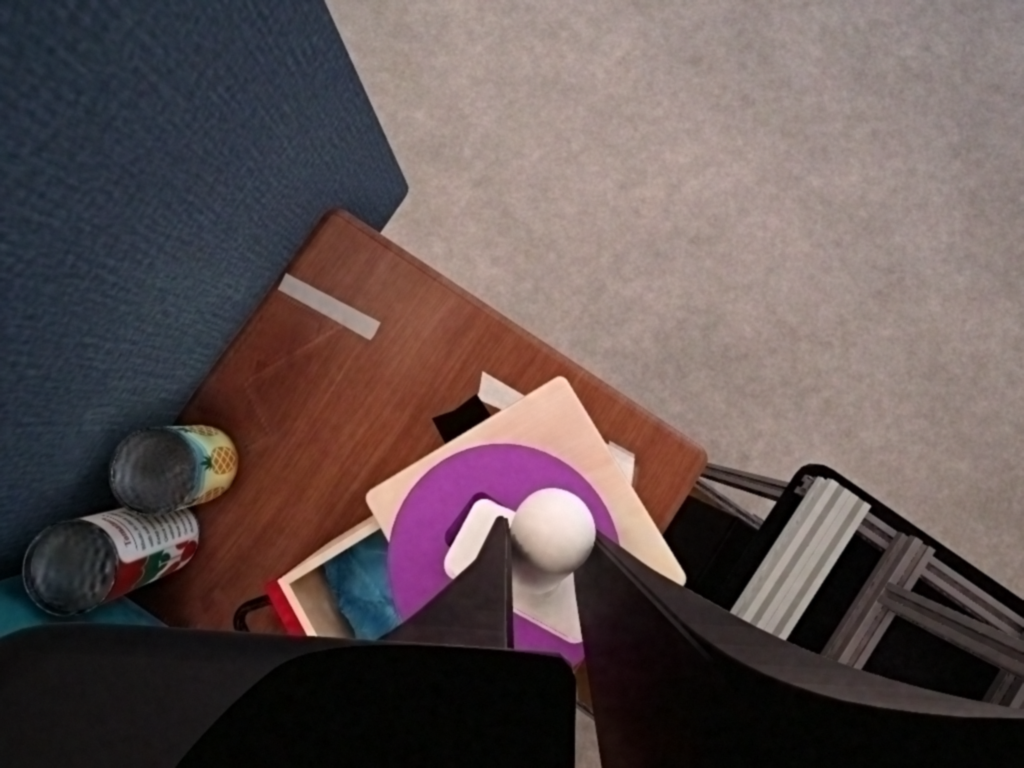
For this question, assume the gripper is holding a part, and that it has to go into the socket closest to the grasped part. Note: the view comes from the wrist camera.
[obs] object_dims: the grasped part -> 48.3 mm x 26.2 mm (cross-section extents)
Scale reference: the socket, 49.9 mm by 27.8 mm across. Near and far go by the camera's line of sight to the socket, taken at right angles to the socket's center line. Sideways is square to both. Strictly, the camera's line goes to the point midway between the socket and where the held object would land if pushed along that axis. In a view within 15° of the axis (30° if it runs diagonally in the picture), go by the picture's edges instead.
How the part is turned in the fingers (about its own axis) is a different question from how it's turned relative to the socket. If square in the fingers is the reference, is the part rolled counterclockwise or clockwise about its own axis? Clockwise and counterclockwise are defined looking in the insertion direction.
clockwise
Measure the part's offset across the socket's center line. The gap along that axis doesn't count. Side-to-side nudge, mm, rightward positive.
-9 mm
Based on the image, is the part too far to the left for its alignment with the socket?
No
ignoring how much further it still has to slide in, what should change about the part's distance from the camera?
make it farther
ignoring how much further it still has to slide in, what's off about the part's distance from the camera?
it's too close
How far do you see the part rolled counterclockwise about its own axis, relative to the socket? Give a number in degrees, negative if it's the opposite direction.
8
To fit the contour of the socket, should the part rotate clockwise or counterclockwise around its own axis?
clockwise
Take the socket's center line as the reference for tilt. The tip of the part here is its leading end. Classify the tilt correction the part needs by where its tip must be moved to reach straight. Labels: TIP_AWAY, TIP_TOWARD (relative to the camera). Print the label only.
TIP_TOWARD
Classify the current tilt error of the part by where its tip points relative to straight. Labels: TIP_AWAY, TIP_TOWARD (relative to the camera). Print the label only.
TIP_AWAY
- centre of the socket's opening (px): (508, 546)
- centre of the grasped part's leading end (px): (525, 569)
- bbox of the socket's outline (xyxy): [440, 488, 575, 614]
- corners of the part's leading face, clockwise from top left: (477, 499), (608, 566), (580, 649), (439, 571)
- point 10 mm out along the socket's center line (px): (511, 539)
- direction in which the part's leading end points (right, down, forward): [-0.12, 0.54, 0.83]
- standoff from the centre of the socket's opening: 41 mm
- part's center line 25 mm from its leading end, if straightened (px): (539, 546)
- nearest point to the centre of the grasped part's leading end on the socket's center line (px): (523, 511)
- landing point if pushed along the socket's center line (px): (509, 596)
